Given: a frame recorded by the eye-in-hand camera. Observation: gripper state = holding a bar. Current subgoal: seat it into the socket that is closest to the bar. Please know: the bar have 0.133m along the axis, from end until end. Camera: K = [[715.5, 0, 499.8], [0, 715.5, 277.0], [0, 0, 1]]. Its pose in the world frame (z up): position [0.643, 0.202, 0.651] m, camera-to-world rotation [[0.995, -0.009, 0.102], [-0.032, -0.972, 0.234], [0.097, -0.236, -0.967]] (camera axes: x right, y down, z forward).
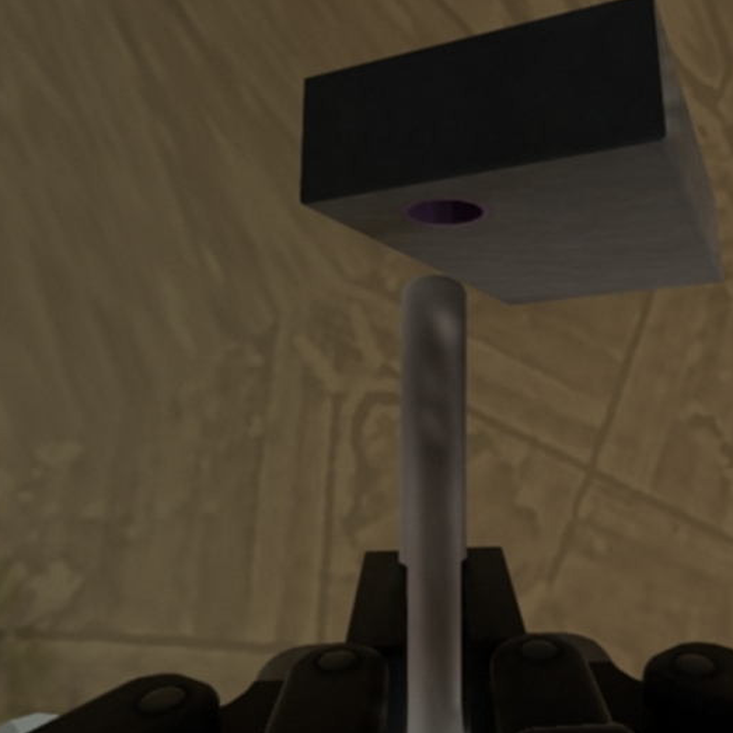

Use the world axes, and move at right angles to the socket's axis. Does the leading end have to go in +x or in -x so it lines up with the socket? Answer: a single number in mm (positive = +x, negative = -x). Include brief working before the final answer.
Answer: Move right ≈ 2.4 mm, along [1.00, 0.00, 0.02]
Move away from the camera ≈ -2.6 mm, along [0.02, 0.00, -1.00]
x: 2.4 × 1.0 + -2.6 × 0.02 = 2.3 mm
=> 2.3
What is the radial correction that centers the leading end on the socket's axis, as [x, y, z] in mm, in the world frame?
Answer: [2.4, 0.0, 2.7]
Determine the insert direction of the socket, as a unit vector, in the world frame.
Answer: [0.00, 1.00, 0.00]
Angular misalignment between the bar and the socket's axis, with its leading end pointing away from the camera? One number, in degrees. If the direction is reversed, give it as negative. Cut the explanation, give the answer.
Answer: -7
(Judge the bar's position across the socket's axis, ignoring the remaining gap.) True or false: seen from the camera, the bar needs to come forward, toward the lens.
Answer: True
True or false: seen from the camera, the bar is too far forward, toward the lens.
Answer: False
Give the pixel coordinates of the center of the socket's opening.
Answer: [445, 212]
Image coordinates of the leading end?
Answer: [433, 274]
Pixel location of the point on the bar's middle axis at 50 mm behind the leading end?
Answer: [435, 552]
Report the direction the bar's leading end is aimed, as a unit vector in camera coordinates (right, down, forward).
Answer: [-0.02, -0.99, 0.12]
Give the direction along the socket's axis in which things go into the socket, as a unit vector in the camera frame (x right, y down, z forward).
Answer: [-0.03, -0.97, 0.23]
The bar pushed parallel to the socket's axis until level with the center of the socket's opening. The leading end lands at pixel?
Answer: [432, 217]
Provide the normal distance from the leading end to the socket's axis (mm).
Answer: 3.6 mm
